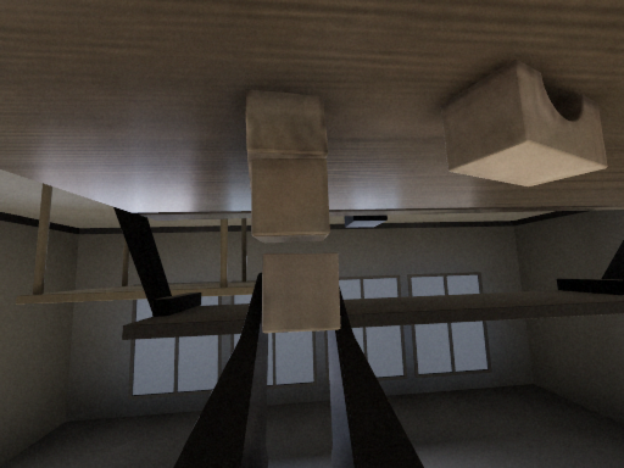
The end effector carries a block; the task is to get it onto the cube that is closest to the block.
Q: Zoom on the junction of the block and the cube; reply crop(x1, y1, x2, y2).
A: crop(190, 200, 350, 360)
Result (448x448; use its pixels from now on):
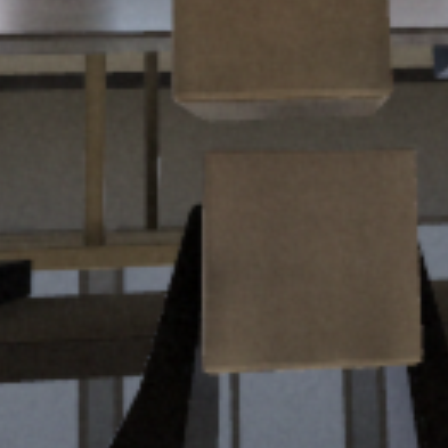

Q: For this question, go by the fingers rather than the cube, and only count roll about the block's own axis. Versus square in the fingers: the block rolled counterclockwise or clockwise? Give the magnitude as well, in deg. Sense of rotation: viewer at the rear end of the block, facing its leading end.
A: 6 degrees clockwise

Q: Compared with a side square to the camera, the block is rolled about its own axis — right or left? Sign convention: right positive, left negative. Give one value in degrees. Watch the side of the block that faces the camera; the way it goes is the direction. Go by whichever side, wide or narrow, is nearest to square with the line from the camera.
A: 5

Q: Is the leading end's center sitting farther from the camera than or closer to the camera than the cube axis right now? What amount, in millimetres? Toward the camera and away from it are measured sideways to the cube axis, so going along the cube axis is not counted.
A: Unclear from this view: probably between 2 mm closer and 17 mm farther. I'd look again from closer, or from another side.

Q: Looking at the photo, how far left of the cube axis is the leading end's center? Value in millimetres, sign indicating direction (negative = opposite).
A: -2

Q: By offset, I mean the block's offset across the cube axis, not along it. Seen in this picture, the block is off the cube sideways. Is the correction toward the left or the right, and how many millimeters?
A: Toward the left, 2 mm

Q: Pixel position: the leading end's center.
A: (301, 155)

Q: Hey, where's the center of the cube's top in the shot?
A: (286, 111)

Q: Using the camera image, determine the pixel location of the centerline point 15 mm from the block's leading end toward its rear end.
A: (302, 254)

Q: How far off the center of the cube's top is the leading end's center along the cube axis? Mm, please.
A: 6 mm

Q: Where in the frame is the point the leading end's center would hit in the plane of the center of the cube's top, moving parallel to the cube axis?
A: (300, 113)

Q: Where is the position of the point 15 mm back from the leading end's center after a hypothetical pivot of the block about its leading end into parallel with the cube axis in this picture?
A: (304, 254)
